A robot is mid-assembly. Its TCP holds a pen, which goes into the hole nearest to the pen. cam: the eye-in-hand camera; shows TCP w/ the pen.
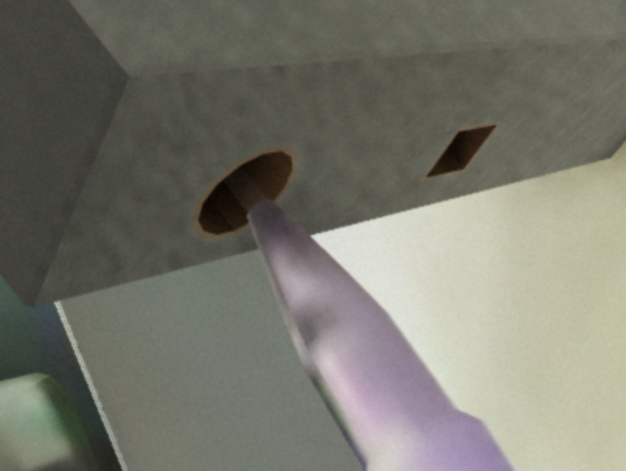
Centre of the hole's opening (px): (248, 194)
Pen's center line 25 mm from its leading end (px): (419, 447)
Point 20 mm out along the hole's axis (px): (393, 376)
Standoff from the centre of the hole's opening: 0.18 cm
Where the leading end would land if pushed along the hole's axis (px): (247, 193)
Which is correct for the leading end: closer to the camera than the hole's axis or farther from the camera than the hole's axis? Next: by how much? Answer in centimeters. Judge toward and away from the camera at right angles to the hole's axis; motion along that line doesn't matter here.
Closer, 0.02 cm
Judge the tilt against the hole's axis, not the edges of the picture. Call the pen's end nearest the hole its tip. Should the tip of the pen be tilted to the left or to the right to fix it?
The tip should be tilted to the left.
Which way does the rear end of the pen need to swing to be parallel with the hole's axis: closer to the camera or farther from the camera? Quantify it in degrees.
Farther, 5°
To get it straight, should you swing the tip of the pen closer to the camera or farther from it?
closer
